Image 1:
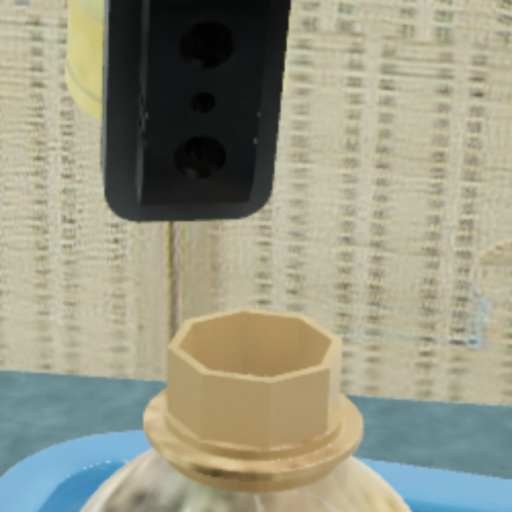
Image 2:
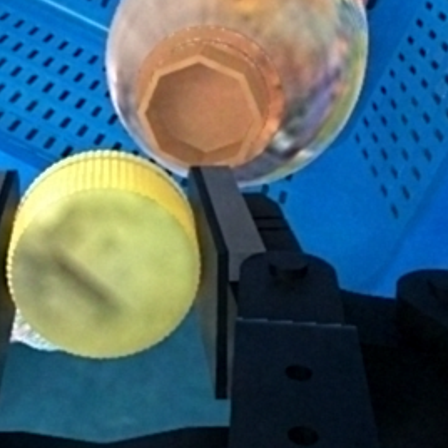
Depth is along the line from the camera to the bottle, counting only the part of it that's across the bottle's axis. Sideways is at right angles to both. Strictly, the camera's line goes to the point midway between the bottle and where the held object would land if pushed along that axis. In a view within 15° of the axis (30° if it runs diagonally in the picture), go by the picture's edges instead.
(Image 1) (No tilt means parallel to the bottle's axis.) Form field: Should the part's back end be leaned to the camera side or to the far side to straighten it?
The back end should be leaned 15.3° to the far side.
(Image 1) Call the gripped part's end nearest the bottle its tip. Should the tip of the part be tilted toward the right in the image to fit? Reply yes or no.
yes
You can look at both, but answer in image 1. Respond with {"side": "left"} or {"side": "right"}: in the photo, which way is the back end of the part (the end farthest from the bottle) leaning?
{"side": "right"}
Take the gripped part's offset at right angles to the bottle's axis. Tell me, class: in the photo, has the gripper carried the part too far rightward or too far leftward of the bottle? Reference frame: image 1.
It has carried it too far leftward.
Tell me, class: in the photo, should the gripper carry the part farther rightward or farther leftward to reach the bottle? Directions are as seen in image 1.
It should carry it farther rightward.
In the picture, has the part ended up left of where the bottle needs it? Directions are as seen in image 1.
Yes
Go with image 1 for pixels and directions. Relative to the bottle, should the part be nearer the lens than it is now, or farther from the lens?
Nearer
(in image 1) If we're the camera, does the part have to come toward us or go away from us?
toward us
